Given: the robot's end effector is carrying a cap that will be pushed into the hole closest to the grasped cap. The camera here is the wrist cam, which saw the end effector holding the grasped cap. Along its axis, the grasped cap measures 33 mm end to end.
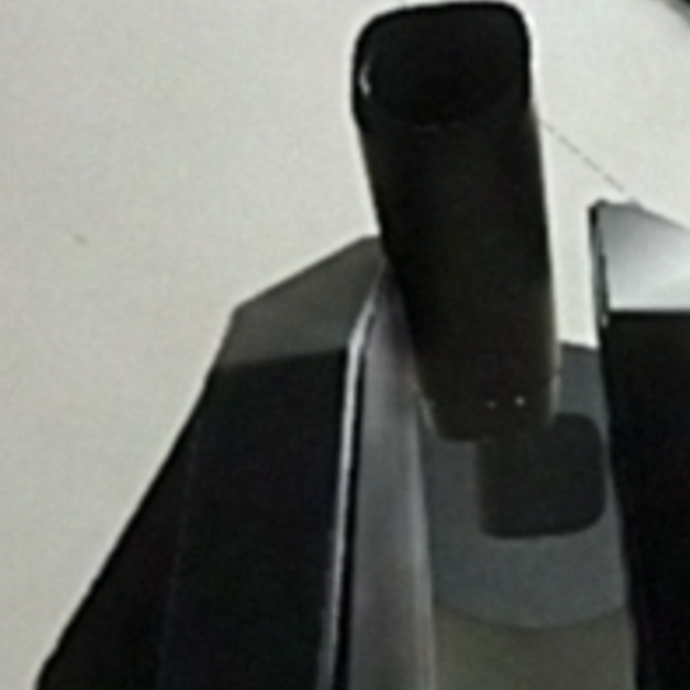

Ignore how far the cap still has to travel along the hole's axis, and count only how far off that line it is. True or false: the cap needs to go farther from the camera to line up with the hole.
True
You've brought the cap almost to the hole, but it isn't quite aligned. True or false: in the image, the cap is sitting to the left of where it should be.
True
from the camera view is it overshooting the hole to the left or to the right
to the left
